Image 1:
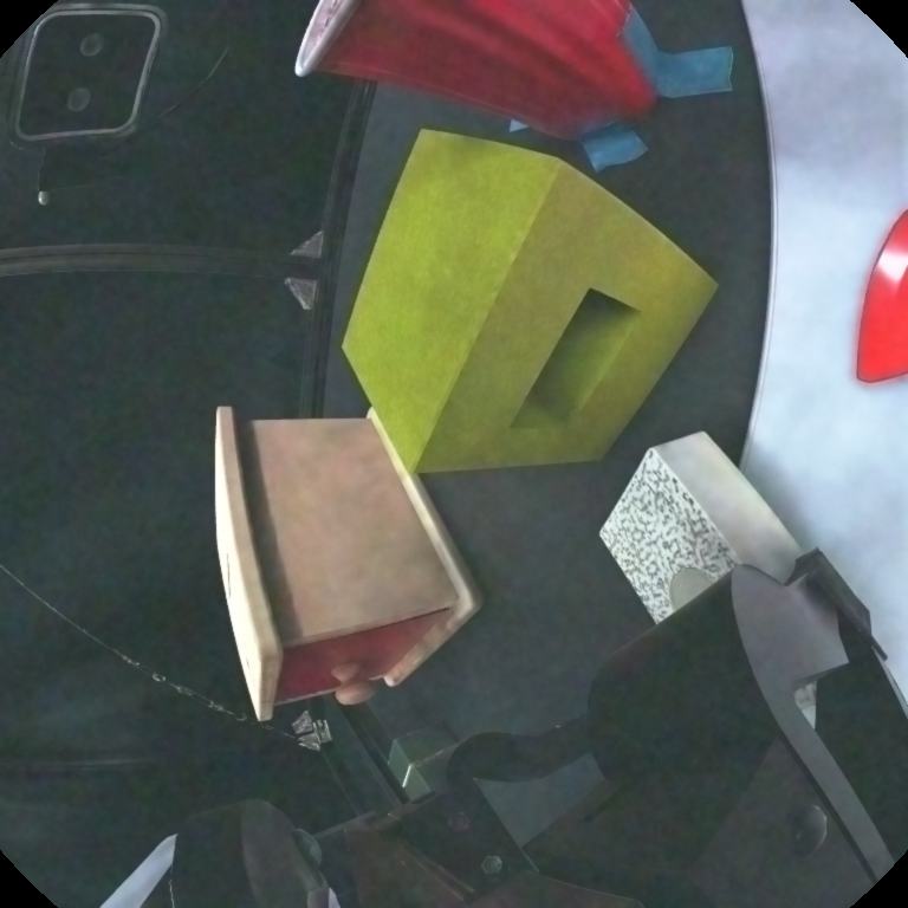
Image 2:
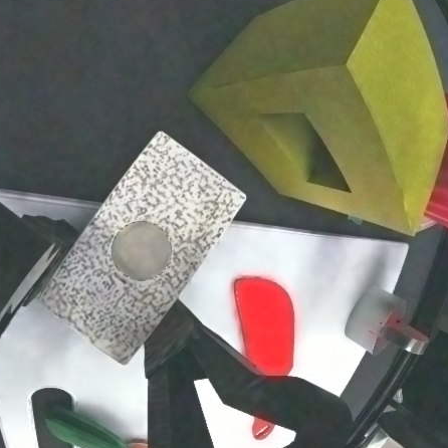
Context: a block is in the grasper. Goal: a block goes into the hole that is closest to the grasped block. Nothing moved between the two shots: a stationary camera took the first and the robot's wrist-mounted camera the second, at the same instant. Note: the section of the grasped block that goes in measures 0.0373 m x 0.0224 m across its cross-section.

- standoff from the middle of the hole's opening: 25 mm
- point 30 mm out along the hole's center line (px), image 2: [259, 225]

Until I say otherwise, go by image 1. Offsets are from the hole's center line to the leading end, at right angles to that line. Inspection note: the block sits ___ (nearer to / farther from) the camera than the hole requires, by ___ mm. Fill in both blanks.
Farther from, 29 mm

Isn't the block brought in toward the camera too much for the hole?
No
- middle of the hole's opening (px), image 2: [305, 153]
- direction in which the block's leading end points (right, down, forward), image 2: [0.56, -0.82, 0.13]
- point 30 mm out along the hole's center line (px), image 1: [664, 452]
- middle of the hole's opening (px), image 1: [578, 368]

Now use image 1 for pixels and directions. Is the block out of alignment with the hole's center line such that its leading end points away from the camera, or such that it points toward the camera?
away

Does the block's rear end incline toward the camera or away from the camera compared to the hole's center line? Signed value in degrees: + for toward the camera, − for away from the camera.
4.3
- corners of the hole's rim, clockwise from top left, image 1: [588, 286], [642, 312], [568, 429], [507, 428]
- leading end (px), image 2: [196, 168]
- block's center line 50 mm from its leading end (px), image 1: [756, 631]

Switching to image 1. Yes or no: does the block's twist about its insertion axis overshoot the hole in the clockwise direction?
No

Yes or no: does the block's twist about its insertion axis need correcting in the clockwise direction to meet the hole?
Yes
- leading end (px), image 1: [649, 484]
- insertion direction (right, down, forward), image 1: [-0.45, -0.68, 0.58]
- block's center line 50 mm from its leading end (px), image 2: [116, 284]
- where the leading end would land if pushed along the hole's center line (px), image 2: [234, 118]
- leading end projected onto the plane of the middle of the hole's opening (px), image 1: [596, 426]

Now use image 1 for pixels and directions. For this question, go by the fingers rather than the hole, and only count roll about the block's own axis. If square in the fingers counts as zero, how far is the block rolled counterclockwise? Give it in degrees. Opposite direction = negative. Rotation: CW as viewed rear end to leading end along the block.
10.3
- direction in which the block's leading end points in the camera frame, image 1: [-0.38, -0.69, 0.62]
